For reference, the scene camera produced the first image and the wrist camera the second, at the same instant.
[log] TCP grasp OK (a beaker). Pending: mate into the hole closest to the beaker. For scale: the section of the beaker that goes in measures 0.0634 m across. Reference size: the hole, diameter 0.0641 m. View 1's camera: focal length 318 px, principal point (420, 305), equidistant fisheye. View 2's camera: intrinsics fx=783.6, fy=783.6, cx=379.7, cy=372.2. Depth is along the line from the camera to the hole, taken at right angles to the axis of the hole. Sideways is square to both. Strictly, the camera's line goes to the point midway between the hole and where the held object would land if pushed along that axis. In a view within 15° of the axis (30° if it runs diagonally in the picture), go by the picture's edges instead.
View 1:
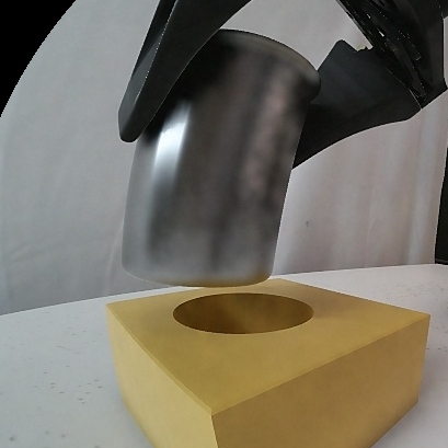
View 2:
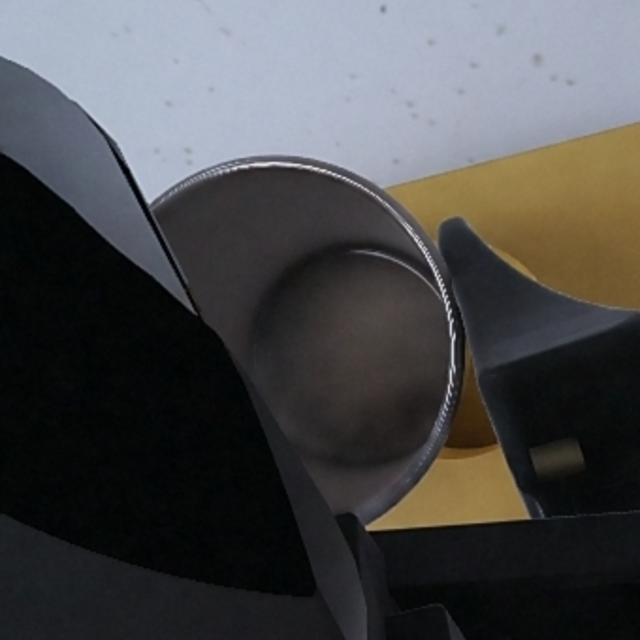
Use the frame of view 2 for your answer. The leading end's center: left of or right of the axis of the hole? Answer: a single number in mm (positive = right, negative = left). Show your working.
Leading end at (357, 354), hole at (447, 348)
Gap along the axis ≈ 17.5 mm
Pushed straight in, it lands at (373, 356)
Its miss has a component of 74.2 px left
Scale that way ≈ 3.33 px/mm
Offset = 74.2 / 3.33 = 22.3 mm
=> -22.3

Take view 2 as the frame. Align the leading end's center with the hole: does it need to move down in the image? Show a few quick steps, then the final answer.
Leading end at (357, 354), hole at (447, 348)
Gap along the axis ≈ 17.5 mm
Pushed straight in, it lands at (373, 356)
Its miss has a component of 6.8 px down in the image
Scale that way ≈ 3.4 px/mm
Offset = 6.8 / 3.4 = 2.0 mm
=> No

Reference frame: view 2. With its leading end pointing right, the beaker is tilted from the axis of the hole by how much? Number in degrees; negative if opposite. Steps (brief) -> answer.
Leading end at (357, 354)
50 mm back along its center line: (310, 353)
If it were straight, that would be at (295, 349)
The difference has a component of 14.9 px right
At about 4.43 px/mm, that's 14.9 / 4.43 = 3.4 mm
Its back end leans asin(3.4 / 50) = 4° that way, so its leading end points left
=> -4

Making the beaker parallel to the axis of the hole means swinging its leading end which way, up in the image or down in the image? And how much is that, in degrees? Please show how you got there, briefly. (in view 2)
Leading end at (357, 354)
50 mm back along its center line: (310, 353)
If it were straight, that would be at (295, 349)
The difference has a component of 5.0 px down in the image
At about 4.68 px/mm, that's 5.0 / 4.68 = 1.1 mm
Its back end leans asin(1.1 / 50) = 1° that way, so its leading end points up in the image
=> Down, 1 degree
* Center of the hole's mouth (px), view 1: (243, 309)
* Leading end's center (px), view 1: (196, 272)
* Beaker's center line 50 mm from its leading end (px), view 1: (217, 143)
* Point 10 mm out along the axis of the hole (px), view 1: (243, 286)
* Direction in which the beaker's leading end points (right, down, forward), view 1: [-0.19, 0.97, 0.18]
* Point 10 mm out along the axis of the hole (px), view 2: (442, 347)
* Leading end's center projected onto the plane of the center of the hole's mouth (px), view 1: (197, 316)

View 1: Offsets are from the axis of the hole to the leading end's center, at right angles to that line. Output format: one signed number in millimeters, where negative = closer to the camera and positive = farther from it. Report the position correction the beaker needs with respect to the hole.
9.3

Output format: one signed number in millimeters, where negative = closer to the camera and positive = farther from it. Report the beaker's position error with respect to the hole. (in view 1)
-9.3
